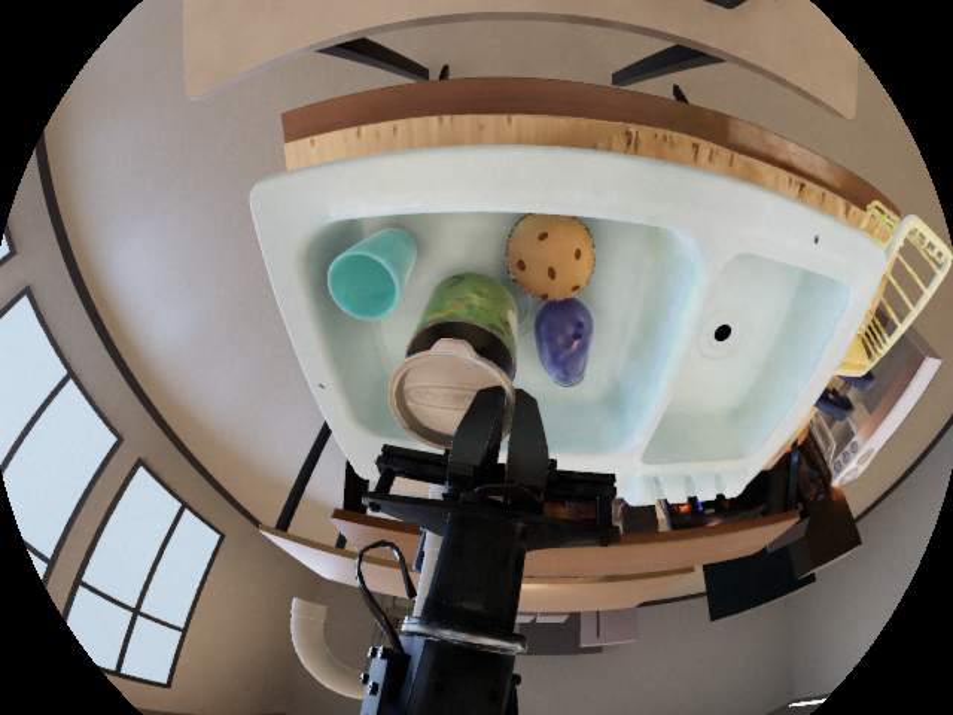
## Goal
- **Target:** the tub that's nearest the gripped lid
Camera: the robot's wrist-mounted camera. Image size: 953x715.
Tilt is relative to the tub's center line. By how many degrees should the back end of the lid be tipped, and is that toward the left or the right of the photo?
3°, toward the right.

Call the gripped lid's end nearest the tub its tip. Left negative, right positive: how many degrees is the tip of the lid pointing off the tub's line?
3°

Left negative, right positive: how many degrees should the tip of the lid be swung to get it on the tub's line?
-3°

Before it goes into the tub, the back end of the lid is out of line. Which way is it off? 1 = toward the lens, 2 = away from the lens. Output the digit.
1
